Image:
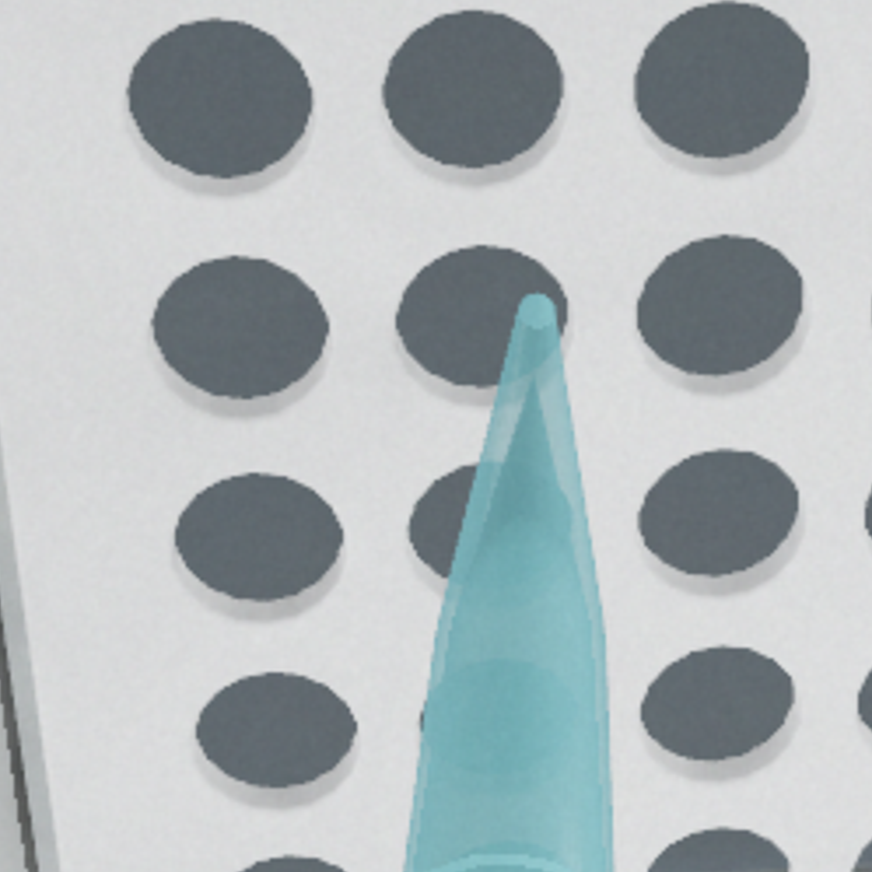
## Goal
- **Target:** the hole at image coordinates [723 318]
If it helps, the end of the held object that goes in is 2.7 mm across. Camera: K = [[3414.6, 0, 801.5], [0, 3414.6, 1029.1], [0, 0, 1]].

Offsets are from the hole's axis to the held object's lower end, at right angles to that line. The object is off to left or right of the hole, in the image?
Left
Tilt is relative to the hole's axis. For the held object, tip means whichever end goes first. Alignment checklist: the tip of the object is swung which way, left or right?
right
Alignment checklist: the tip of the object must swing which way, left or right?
left
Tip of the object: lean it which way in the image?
Left
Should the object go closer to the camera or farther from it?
Farther
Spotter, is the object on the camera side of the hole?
Yes
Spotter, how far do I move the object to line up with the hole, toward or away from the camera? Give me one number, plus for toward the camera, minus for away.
-2.5 mm
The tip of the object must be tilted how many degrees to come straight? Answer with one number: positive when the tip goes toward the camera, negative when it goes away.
+6°
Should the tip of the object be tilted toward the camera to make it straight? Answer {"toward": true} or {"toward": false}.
{"toward": true}
